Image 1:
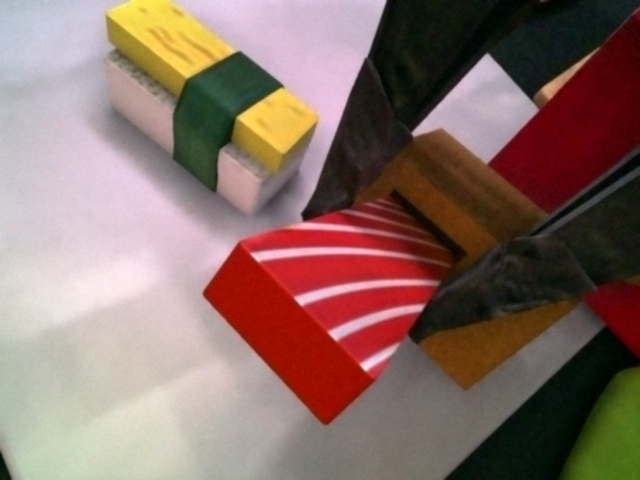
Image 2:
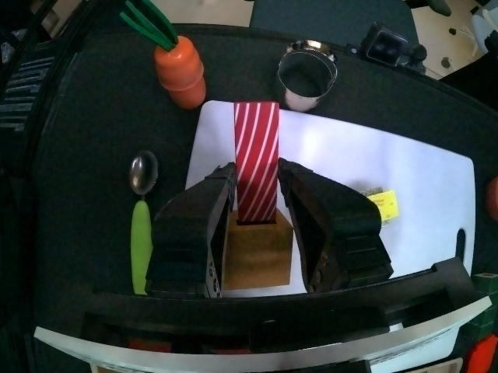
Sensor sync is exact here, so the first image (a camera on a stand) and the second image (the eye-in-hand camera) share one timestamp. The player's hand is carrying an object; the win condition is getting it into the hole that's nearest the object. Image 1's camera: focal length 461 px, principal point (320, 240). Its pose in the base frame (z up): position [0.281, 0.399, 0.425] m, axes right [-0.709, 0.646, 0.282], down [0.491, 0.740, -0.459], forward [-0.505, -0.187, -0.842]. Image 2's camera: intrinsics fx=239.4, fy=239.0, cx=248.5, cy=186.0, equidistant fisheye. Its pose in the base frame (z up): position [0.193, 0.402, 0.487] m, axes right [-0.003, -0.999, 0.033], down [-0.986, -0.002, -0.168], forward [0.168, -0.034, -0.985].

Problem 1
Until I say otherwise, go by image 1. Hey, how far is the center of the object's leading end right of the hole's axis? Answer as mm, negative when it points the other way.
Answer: -1
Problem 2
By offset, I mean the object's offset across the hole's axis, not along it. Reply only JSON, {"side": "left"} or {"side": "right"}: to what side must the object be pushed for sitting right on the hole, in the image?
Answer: {"side": "right"}
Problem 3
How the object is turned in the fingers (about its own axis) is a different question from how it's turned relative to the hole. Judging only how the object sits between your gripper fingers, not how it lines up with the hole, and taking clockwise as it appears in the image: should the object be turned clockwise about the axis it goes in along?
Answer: Yes
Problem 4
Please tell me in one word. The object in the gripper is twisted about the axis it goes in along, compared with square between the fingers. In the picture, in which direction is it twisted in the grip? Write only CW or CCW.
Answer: CCW
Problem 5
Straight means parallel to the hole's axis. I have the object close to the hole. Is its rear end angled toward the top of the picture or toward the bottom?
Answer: Top
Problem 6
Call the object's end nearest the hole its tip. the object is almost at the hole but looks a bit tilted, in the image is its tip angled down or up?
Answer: its tip is angled down.
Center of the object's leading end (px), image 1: (411, 239)
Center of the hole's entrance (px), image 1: (417, 235)
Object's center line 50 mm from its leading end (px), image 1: (348, 283)
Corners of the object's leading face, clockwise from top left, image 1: (390, 194), (458, 256), (432, 283), (366, 222)
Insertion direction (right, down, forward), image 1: [0.54, -0.29, 0.79]
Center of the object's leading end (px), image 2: (256, 217)
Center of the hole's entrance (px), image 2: (256, 221)
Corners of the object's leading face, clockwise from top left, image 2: (237, 214), (273, 212), (276, 220), (238, 223)
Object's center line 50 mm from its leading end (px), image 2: (256, 145)
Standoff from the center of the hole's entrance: 3 mm
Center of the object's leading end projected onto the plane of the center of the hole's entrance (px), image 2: (256, 221)
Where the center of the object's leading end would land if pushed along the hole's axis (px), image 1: (414, 236)
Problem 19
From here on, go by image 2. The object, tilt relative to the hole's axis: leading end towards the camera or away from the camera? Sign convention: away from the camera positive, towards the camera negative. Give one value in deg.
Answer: 13
